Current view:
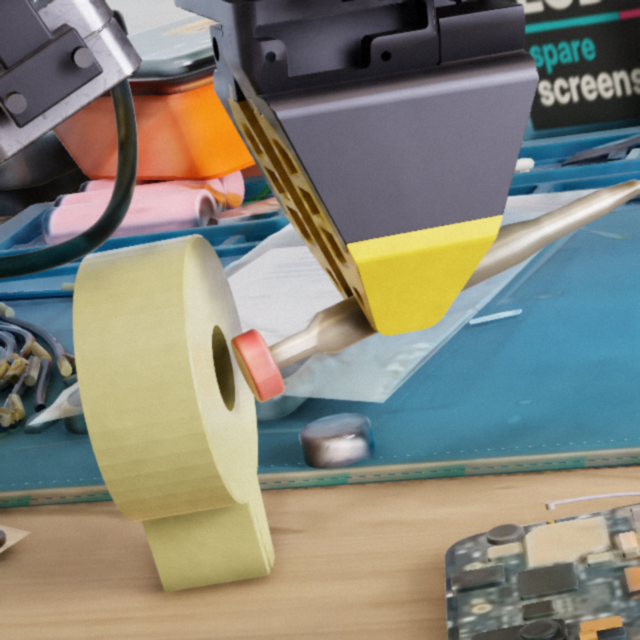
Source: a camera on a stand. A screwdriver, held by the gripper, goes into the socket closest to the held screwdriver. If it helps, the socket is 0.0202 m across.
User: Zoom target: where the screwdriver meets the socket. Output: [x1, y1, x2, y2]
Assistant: [140, 280, 390, 530]
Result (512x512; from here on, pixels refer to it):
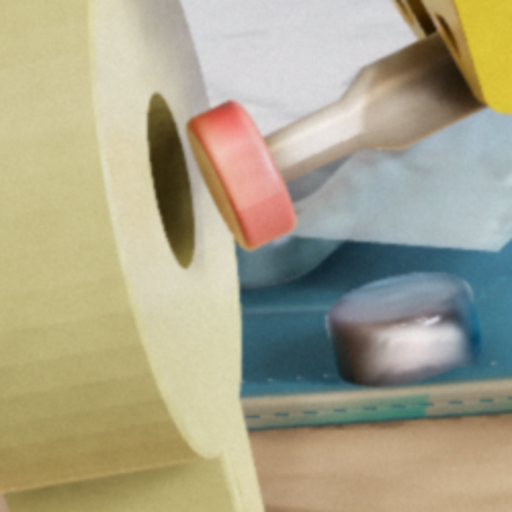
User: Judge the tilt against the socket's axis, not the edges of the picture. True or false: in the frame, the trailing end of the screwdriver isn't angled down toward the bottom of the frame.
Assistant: True
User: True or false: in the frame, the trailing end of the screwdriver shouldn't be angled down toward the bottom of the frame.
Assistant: False
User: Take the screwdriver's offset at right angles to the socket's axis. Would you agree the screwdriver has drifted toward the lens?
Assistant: Yes
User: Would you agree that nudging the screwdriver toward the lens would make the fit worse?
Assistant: Yes
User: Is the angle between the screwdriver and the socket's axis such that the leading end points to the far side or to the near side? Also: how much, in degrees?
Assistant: near side, 18 degrees
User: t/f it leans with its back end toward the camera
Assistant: false
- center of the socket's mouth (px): (171, 180)
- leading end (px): (214, 187)
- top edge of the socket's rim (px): (155, 92)
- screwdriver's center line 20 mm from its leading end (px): (374, 112)
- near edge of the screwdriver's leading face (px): (220, 180)
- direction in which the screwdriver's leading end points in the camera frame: [-0.89, 0.42, -0.15]
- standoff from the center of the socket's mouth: 5.1 mm
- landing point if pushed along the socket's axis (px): (170, 195)
